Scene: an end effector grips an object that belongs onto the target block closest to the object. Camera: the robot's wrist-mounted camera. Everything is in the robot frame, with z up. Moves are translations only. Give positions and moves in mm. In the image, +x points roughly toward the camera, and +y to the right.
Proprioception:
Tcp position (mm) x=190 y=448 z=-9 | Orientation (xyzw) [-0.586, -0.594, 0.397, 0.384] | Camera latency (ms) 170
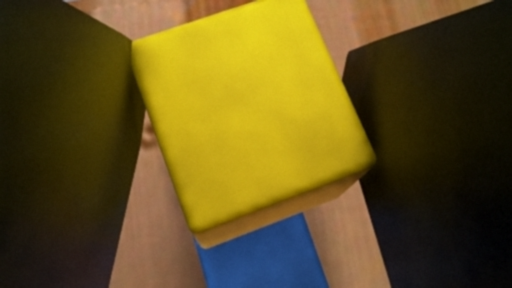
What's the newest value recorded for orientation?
[-0.586, -0.594, 0.397, 0.384]
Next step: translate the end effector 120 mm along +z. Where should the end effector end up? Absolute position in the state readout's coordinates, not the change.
x=190 y=448 z=111
